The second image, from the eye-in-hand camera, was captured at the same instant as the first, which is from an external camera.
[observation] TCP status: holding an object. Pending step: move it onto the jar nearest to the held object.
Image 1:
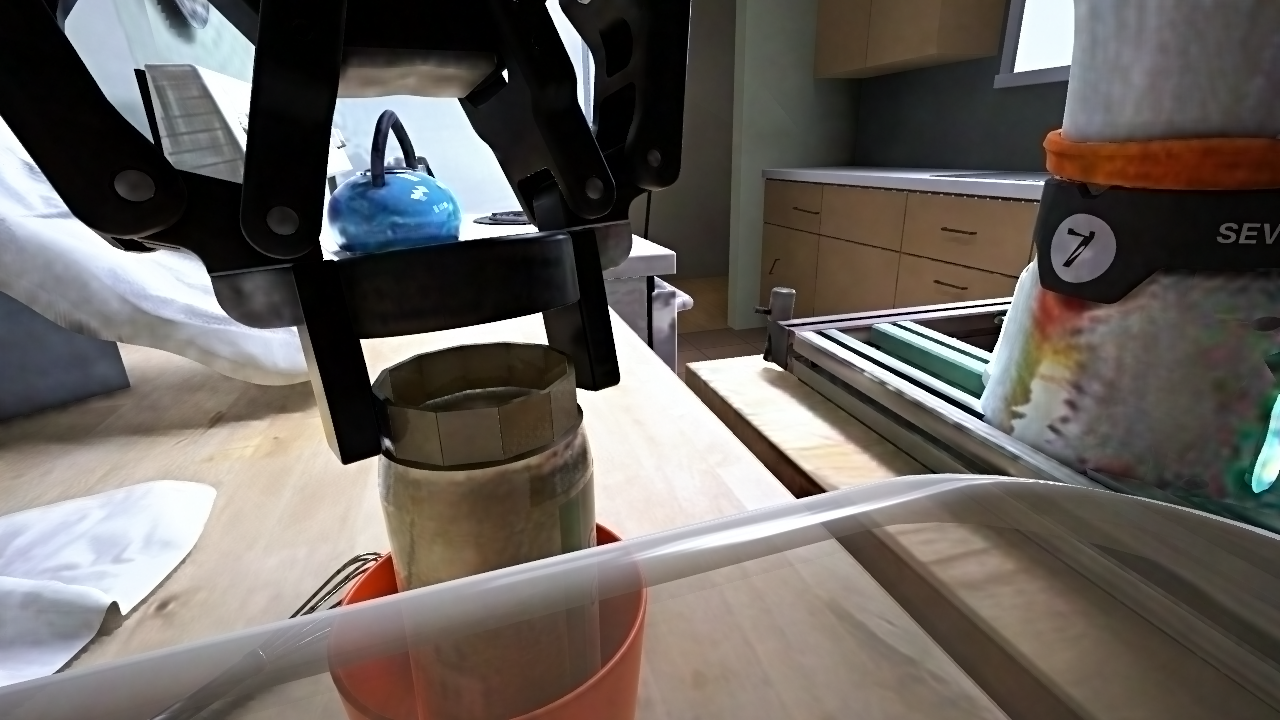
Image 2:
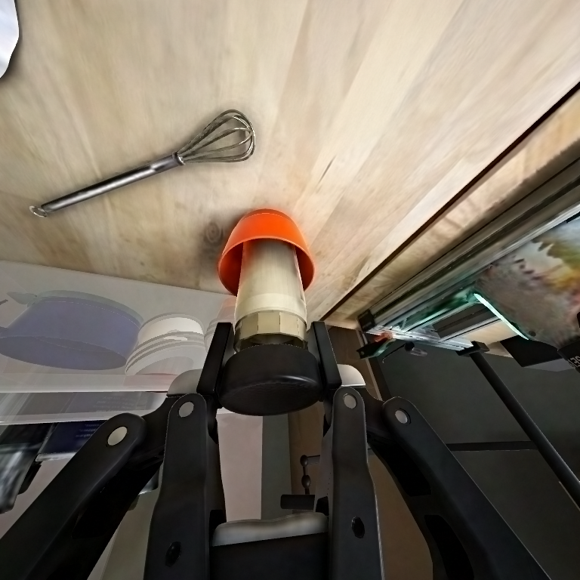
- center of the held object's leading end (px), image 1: (467, 317)
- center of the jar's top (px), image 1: (477, 371)
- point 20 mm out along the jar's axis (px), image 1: (466, 280)
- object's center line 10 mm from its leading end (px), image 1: (458, 271)
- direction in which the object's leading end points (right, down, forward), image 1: [0.13, 0.97, 0.22]
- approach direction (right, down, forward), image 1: [0.02, 0.94, 0.33]
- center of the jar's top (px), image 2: (271, 349)
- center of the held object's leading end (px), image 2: (272, 368)
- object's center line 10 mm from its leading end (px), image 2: (272, 388)
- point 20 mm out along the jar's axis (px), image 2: (272, 387)
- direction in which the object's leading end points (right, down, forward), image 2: [-0.07, -0.66, 0.75]
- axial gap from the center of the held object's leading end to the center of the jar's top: 11.4 mm
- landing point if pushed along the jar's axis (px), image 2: (271, 347)
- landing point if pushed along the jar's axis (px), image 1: (473, 368)

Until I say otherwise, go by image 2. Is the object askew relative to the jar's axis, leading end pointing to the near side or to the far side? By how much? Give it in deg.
9° to the far side

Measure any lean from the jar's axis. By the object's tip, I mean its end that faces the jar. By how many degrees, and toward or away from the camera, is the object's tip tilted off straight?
9 degrees, away from the camera.

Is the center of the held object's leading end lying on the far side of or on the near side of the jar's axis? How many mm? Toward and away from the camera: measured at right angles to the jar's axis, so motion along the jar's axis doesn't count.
2.3 mm to the near side

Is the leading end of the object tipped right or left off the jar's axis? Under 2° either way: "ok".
ok

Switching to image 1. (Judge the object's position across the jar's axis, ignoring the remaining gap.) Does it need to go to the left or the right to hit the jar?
right

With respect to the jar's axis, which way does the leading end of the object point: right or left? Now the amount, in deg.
4° right

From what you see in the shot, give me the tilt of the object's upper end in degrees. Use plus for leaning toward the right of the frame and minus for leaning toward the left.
-4°
